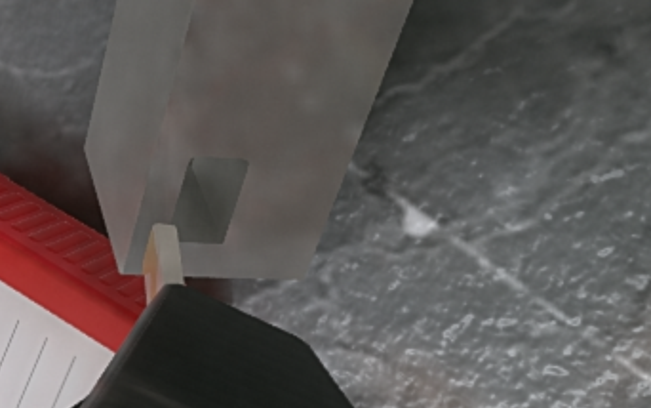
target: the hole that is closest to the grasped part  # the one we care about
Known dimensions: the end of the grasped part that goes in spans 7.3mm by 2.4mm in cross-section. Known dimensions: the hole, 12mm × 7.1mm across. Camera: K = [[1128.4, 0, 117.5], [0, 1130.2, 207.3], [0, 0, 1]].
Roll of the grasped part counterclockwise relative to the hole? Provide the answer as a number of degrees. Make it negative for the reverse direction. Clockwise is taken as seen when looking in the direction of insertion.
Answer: 1
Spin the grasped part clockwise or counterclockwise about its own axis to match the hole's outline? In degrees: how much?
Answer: clockwise, 1°
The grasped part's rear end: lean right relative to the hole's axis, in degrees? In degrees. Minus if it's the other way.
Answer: -8
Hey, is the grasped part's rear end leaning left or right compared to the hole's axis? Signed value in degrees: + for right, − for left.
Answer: -8
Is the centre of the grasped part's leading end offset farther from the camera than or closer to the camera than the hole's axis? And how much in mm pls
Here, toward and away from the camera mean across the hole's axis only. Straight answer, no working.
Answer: 0 mm
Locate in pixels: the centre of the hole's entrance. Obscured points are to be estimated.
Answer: (207, 201)
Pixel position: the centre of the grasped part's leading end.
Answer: (158, 240)
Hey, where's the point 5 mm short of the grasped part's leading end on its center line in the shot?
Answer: (161, 270)
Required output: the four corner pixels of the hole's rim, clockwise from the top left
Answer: (190, 155), (251, 159), (223, 244), (165, 241)
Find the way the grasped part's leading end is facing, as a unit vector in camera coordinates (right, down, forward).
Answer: [-0.04, -0.63, 0.78]
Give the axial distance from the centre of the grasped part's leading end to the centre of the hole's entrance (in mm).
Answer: 3 mm
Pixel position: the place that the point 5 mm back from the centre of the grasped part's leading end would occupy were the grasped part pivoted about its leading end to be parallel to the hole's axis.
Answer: (168, 269)
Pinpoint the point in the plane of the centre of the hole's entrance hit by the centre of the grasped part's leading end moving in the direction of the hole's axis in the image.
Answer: (153, 224)
